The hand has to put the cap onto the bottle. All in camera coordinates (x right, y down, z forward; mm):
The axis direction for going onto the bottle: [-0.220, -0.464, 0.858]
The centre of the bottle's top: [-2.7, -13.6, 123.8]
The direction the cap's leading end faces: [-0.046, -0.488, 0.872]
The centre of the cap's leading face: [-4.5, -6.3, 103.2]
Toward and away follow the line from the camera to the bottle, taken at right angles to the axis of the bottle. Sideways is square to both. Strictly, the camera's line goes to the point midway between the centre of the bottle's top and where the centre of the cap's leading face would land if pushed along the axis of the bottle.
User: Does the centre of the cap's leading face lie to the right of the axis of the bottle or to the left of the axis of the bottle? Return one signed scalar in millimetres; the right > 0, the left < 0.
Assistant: -4.7
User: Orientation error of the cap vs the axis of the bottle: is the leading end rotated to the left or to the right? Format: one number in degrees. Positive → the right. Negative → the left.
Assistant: 10
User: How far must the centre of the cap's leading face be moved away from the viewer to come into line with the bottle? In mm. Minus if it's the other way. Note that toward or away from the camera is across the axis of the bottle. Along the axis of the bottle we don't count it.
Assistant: 5.7
